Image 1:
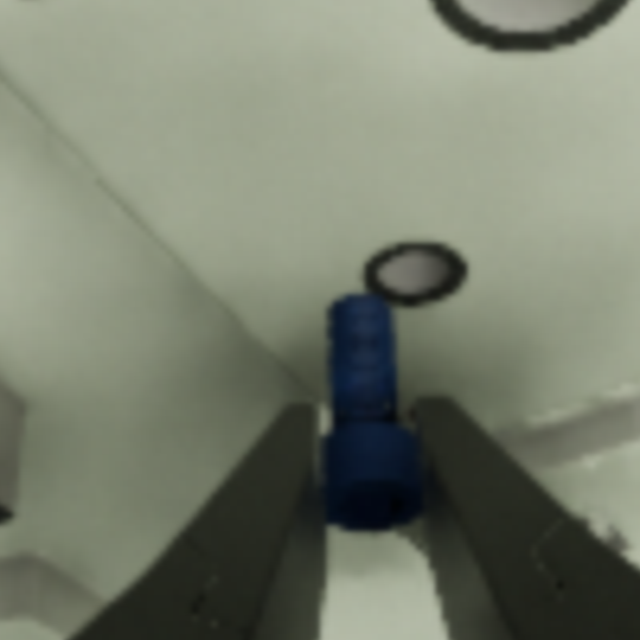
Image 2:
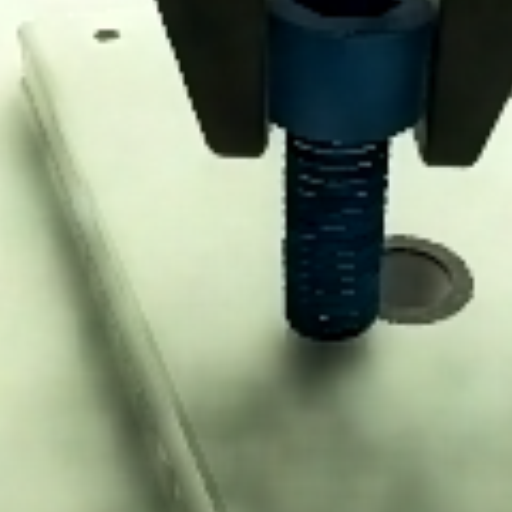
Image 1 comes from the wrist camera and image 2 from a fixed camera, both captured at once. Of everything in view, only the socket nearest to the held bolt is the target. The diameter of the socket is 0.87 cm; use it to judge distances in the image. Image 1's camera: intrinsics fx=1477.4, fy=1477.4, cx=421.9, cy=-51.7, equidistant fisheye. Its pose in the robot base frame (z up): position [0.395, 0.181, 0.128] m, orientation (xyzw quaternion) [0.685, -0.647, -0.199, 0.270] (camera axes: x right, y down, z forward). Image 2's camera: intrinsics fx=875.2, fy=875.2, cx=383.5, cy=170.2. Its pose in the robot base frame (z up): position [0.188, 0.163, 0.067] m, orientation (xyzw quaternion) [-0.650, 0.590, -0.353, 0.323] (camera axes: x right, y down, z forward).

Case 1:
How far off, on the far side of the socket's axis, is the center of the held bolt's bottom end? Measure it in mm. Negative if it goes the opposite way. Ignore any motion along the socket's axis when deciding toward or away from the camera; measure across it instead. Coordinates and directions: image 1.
6
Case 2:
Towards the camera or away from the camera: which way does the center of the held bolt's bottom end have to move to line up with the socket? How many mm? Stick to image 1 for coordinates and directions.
Towards, 6 mm
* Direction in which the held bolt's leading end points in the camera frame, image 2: [-0.08, 0.85, 0.53]
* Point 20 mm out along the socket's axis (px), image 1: (427, 409)
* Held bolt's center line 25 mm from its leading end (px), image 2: (347, 50)
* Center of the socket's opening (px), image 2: (405, 276)
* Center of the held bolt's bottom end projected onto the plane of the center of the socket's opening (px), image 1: (360, 308)
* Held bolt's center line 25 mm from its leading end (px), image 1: (371, 480)
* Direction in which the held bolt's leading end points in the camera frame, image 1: [-0.08, -0.61, 0.79]
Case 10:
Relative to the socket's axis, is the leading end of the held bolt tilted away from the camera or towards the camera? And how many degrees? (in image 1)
Away, 1°
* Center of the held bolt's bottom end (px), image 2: (331, 313)
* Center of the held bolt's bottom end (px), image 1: (360, 312)
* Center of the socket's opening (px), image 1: (414, 274)
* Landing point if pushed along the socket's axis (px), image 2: (330, 319)
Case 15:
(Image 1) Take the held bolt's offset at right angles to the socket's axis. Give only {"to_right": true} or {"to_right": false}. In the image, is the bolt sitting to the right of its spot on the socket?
{"to_right": false}
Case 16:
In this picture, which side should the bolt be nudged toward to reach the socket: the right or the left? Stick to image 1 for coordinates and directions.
It should be nudged toward the right.
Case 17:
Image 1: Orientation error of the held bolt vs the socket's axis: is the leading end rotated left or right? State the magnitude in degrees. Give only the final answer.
0°
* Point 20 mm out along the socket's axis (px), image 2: (427, 88)
